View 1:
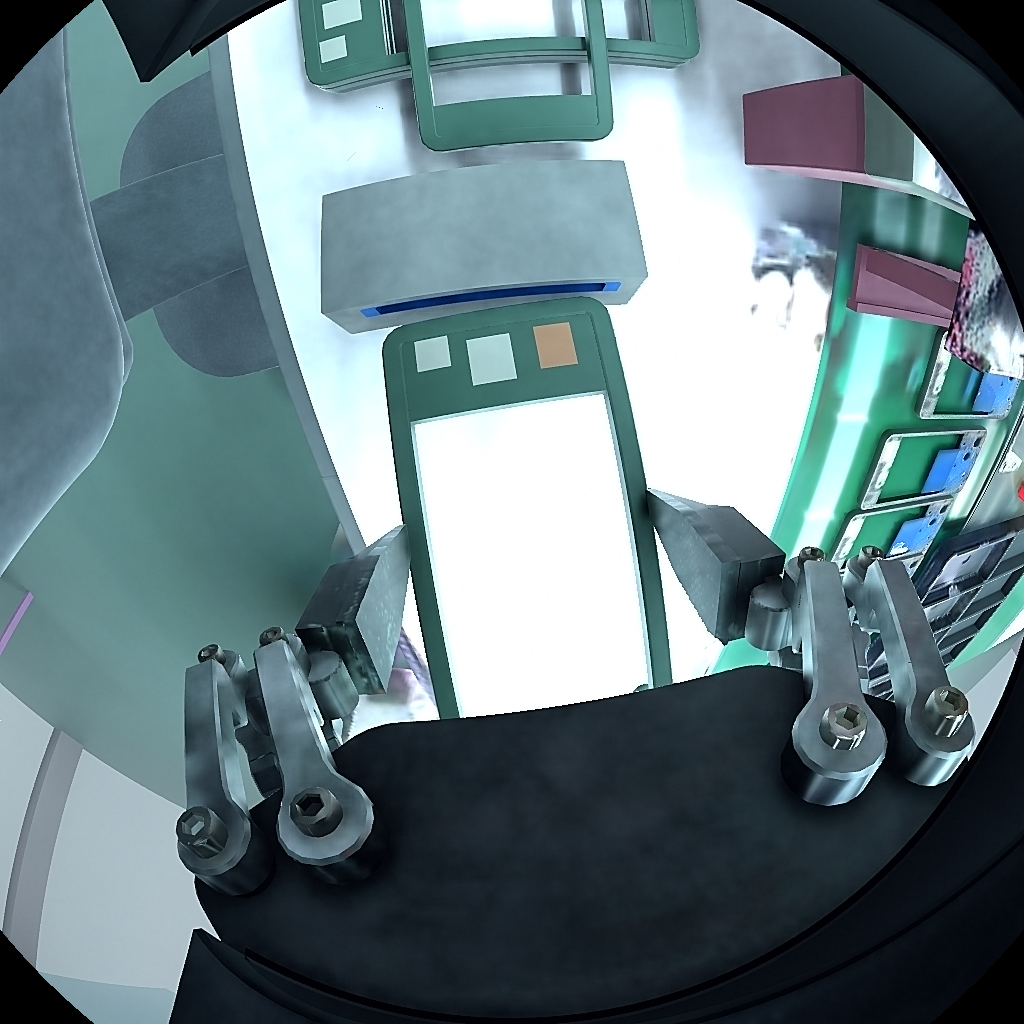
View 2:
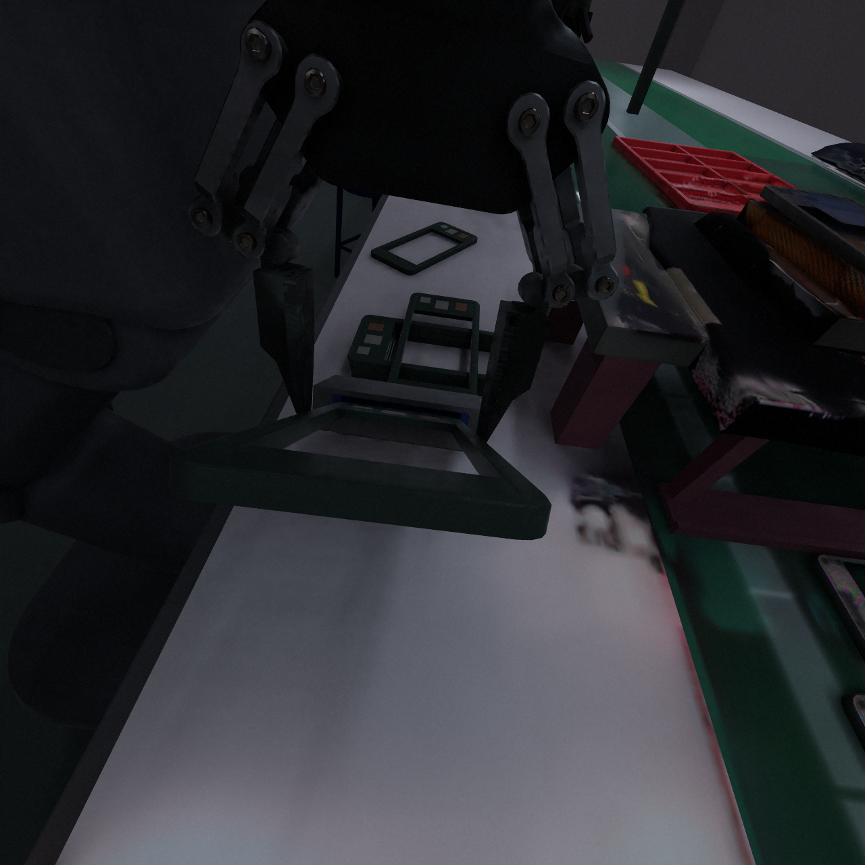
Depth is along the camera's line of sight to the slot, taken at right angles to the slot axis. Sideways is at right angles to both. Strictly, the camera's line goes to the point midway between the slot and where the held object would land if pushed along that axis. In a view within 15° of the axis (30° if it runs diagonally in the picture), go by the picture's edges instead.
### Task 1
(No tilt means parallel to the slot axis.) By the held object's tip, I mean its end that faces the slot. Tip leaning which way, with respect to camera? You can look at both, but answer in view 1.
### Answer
Away from the camera.
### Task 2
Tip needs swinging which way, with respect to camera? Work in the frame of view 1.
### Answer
Toward the camera.
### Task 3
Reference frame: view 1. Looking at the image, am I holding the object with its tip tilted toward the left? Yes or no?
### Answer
Yes
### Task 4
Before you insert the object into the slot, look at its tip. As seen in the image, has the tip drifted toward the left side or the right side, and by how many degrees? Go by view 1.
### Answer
The left side, 4 degrees
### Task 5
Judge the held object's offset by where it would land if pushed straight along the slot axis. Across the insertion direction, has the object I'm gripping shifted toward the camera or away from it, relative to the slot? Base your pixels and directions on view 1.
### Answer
It has shifted away from the camera.
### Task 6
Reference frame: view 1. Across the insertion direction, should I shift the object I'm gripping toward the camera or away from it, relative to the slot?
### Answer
I should shift it toward the camera.
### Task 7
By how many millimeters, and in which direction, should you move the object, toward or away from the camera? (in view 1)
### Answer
2.0 mm toward the camera
